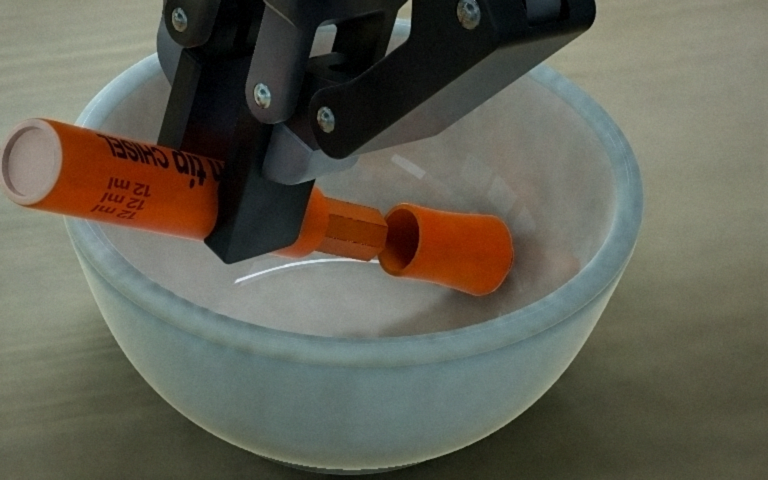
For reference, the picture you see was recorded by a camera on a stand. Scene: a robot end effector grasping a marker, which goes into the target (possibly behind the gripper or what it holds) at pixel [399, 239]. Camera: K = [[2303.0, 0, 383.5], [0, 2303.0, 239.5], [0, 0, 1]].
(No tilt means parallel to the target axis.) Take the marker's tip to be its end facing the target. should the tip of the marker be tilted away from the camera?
no
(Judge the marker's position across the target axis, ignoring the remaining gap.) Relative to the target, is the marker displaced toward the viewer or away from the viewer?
Away from the viewer
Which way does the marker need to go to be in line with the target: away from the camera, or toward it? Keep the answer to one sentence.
It needs to go toward the camera.
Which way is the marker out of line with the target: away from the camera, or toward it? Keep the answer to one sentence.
It is out of line away from the camera.
